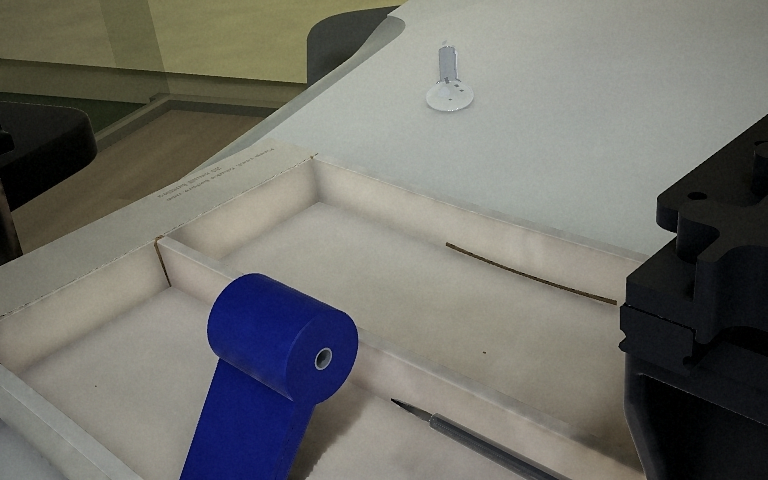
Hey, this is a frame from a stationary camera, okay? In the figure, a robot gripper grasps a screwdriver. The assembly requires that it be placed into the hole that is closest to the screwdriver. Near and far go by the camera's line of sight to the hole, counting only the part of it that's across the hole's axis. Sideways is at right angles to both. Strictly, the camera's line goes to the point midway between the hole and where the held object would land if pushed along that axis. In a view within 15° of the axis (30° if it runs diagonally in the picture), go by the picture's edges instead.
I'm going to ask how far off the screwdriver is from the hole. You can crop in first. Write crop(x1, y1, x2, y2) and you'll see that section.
crop(260, 210, 530, 480)
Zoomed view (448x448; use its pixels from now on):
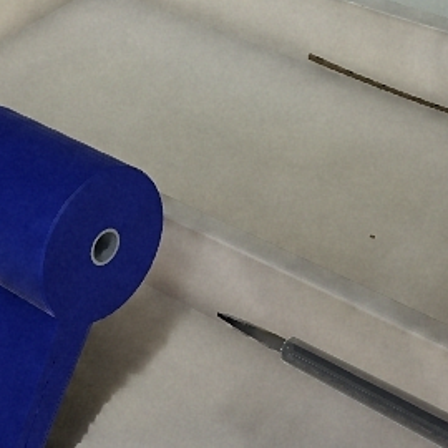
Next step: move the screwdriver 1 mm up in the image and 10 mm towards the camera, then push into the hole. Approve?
No. Tilt the screwdriver's rear end 4° away from the camera, pivoting on its leading end. Then make that move, and guide it straight in.
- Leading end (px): [222, 314]
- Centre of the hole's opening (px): [105, 246]
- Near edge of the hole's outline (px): [96, 242]
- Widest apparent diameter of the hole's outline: 33 px
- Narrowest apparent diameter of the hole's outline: 20 px
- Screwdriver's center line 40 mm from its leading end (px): [422, 418]
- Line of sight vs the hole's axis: 51°
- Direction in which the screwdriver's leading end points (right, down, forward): [-0.70, -0.24, 0.68]
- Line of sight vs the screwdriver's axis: 52°
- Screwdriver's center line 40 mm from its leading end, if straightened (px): [429, 425]
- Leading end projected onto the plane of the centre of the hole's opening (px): [135, 268]
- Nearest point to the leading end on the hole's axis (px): [193, 293]
